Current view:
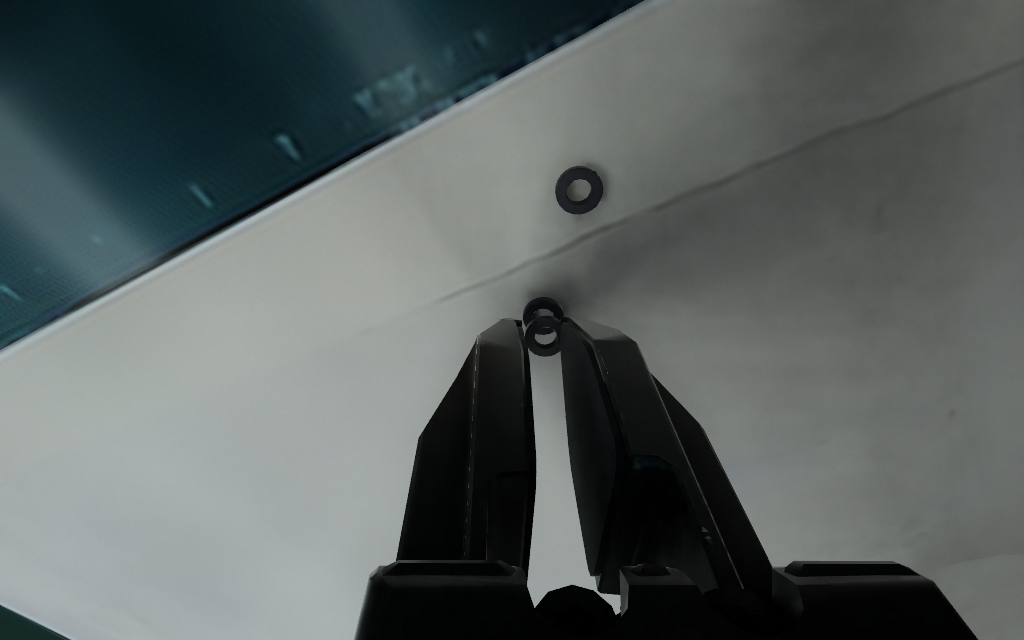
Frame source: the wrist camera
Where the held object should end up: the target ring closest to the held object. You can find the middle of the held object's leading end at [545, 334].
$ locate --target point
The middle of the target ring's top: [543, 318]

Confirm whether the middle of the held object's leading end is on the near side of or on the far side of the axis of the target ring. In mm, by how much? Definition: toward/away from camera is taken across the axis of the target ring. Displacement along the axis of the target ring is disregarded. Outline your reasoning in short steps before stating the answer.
Leading end at [545, 334], target ring at [543, 318]
Gap along the axis ≈ 3.5 mm
Pushed straight on, it lands at [544, 326]
Its miss has a component of 7.5 px to the far side
Scale that way ≈ 3.61 px/mm
Offset = 7.5 / 3.61 = 2.1 mm
Final answer: 2.1 mm to the far side
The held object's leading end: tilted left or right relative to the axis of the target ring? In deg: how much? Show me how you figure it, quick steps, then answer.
Leading end at [545, 334]
10 mm back along its center line: [548, 353]
If it were straight, that would be at [548, 361]
The difference has a component of 1.6 px right
At about 4.78 px/mm, that's 1.6 / 4.78 = 0.3 mm
Its tail end leans asin(0.3 / 10) = 2° that way, so its leading end points left
Final answer: 2 degrees left
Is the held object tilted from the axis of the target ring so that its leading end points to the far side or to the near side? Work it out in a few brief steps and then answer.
Leading end at [545, 334]
10 mm back along its center line: [548, 353]
If it were straight, that would be at [548, 361]
The difference has a component of 7.1 px to the near side
At about 3.83 px/mm, that's 7.1 / 3.83 = 1.9 mm
Its tail end leans asin(1.9 / 10) = 11° that way, so its leading end points to the far side
Final answer: far side
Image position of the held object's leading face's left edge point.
[524, 336]
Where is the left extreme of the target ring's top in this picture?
[522, 320]
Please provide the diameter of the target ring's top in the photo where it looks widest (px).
41
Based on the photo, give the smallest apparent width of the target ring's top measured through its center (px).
34
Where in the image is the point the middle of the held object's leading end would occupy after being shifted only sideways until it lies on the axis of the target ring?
[544, 326]
